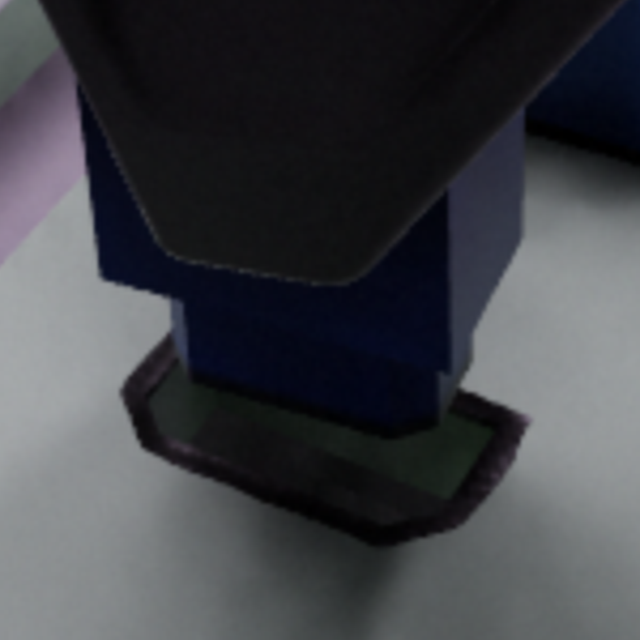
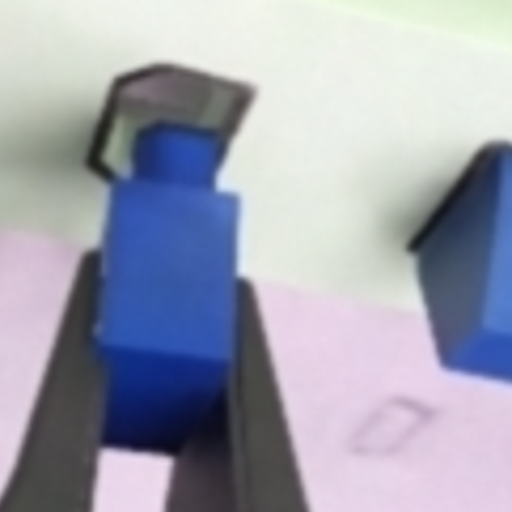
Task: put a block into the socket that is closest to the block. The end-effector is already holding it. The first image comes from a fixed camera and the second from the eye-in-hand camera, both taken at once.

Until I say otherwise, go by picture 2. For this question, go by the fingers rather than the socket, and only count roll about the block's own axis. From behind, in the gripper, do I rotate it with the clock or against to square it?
with
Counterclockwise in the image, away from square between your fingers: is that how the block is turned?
Yes
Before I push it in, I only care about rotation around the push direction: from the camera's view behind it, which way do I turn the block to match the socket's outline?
Clockwise
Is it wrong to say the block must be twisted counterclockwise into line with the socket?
Yes
